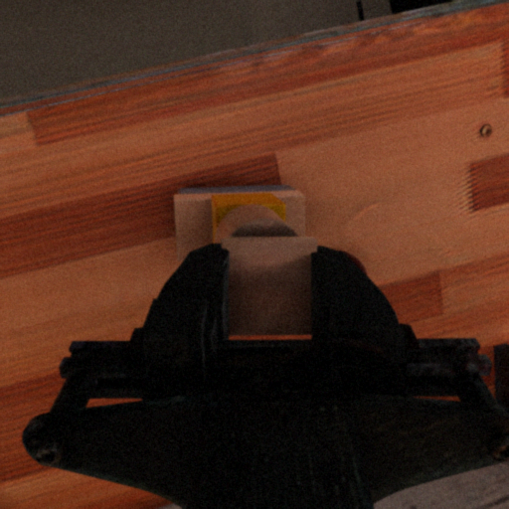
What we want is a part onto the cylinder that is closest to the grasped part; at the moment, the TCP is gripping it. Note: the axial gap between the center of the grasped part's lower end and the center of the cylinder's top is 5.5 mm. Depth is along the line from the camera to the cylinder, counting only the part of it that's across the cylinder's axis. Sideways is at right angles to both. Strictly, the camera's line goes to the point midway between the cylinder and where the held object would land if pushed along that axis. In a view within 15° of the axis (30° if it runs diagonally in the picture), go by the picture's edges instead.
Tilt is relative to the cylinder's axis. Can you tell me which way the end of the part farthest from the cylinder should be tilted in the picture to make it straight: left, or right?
Right
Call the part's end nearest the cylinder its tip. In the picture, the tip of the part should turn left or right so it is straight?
left
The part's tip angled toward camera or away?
away
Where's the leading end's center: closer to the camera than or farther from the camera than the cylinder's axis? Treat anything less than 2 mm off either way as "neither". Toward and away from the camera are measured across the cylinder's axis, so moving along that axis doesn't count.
farther
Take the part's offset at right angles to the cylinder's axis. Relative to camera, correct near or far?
Near
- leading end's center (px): [268, 281]
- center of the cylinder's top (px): [263, 261]
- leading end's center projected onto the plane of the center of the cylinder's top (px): [265, 275]
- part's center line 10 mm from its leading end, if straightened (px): [274, 291]
